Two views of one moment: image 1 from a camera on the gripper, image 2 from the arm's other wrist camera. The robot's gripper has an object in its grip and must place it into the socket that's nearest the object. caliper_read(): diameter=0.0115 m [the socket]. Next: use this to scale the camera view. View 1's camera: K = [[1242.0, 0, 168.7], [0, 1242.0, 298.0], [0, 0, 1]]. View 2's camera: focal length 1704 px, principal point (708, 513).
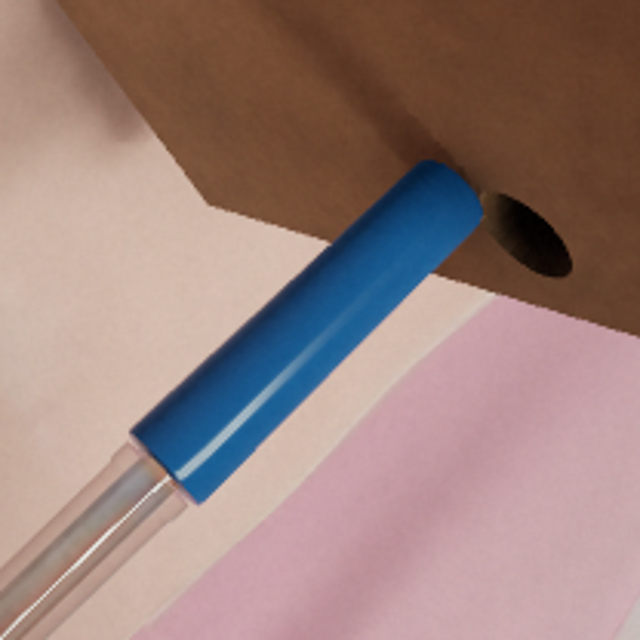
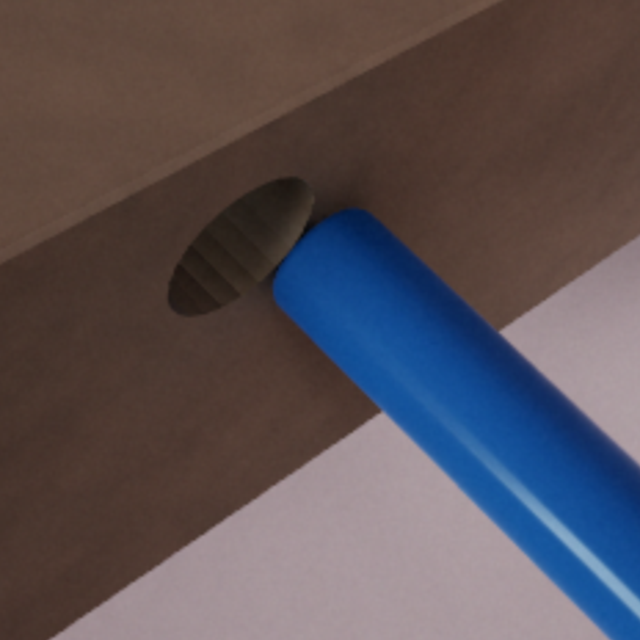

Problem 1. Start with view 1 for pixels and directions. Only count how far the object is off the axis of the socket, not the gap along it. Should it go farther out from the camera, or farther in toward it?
Farther in toward the camera, 2.7 mm.

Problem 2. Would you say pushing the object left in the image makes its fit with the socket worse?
Yes

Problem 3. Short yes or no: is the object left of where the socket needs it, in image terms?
Yes

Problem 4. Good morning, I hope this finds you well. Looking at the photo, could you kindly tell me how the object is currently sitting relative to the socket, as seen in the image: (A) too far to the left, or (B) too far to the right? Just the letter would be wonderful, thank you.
A
